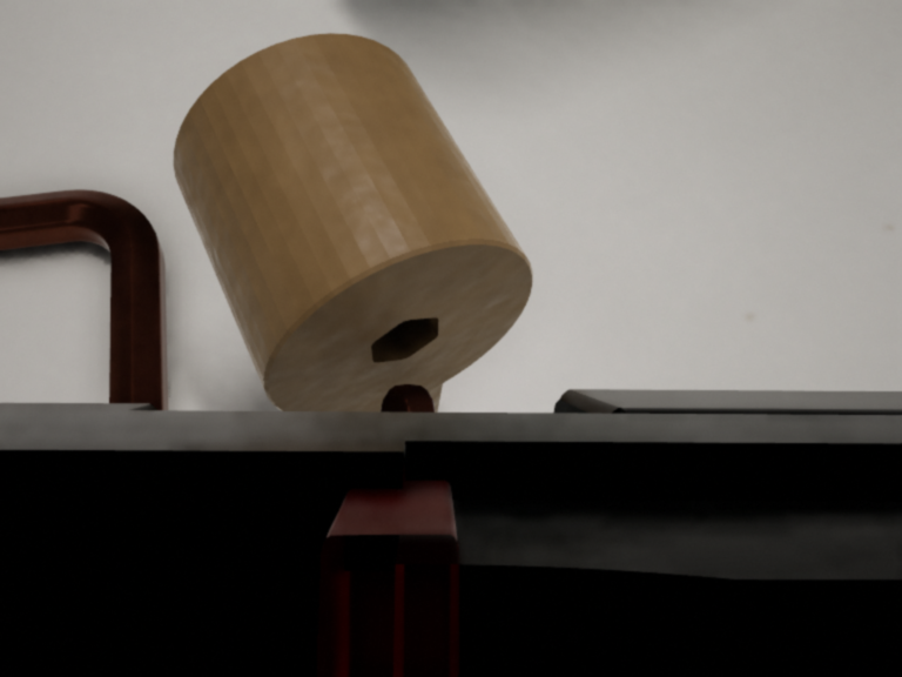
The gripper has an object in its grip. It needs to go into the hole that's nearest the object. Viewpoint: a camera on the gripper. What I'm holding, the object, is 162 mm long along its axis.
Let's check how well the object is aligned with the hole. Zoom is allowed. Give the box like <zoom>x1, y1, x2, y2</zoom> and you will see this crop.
<zoom>310, 300, 460, 450</zoom>
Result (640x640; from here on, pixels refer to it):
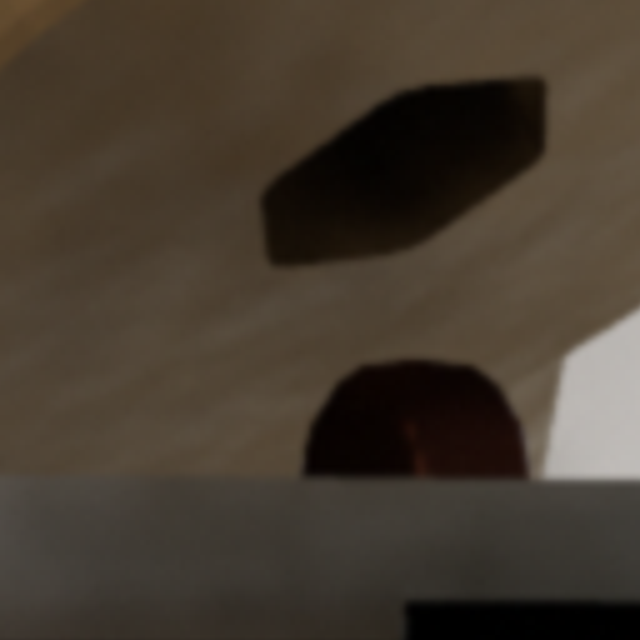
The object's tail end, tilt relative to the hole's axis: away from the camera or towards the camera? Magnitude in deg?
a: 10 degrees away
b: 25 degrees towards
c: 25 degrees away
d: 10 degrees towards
a
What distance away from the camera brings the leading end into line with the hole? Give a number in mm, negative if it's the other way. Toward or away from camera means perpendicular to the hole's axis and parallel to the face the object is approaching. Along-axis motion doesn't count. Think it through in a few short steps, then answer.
Leading end at (419, 372), hole at (406, 173)
Gap along the axis ≈ 5.4 mm
Pushed straight in, it lands at (355, 245)
Its miss has a component of 41.5 px away from the camera
Scale that way ≈ 12.7 px/mm
Offset = 41.5 / 12.7 = 3.3 mm
Answer: -3.3
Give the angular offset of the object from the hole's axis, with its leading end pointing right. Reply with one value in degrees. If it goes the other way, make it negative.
28
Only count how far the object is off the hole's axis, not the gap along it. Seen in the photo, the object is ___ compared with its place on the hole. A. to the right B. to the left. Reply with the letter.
B
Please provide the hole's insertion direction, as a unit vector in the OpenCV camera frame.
[-0.43, -0.80, 0.42]
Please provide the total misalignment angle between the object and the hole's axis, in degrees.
29 degrees
